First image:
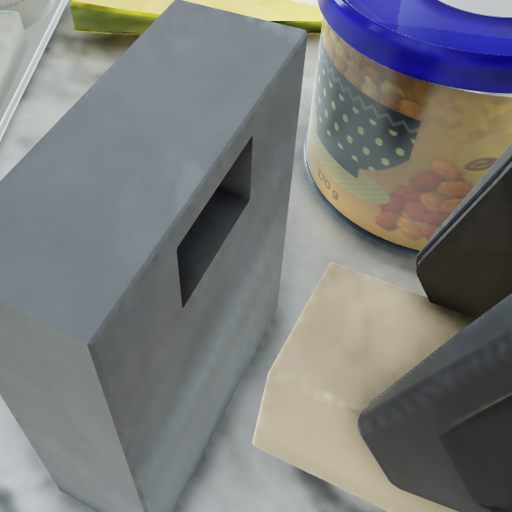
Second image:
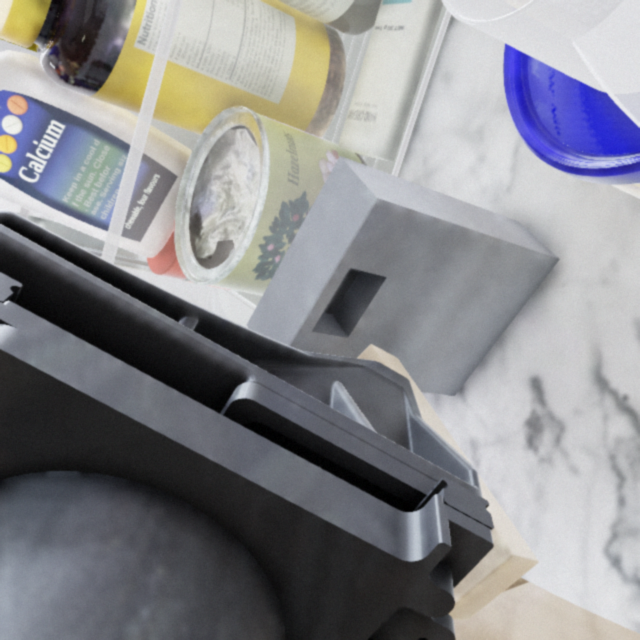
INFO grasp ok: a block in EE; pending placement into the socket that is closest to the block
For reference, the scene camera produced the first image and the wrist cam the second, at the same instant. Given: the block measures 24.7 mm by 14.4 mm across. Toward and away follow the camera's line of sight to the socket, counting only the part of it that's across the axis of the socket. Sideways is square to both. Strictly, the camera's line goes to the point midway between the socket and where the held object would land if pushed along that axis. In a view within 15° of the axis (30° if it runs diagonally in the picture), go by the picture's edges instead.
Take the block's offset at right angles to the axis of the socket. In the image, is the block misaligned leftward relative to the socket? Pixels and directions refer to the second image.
Yes
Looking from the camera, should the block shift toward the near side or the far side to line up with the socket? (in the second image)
Near side
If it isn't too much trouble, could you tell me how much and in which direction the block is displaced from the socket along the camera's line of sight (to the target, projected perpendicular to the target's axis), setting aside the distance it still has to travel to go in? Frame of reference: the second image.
10.3 mm away from the camera
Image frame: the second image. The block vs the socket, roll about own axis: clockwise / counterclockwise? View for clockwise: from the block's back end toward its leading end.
Clockwise
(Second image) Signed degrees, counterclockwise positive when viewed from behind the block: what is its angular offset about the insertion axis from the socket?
-15
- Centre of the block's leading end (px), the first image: [292, 347]
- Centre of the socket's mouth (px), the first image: [217, 221]
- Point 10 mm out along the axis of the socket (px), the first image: [277, 242]
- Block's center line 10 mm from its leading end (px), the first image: [362, 377]
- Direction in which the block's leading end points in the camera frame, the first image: [-0.88, -0.33, 0.33]
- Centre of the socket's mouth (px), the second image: [348, 304]
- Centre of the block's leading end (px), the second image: [357, 377]
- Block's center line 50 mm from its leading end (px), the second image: [437, 506]
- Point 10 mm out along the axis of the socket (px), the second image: [362, 324]
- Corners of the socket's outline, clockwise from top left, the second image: [350, 268], [386, 277], [347, 337], [311, 331]
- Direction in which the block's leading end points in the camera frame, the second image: [-0.39, -0.63, 0.68]
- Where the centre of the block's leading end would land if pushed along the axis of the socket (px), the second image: [333, 339]
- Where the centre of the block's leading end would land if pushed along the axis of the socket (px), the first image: [175, 298]
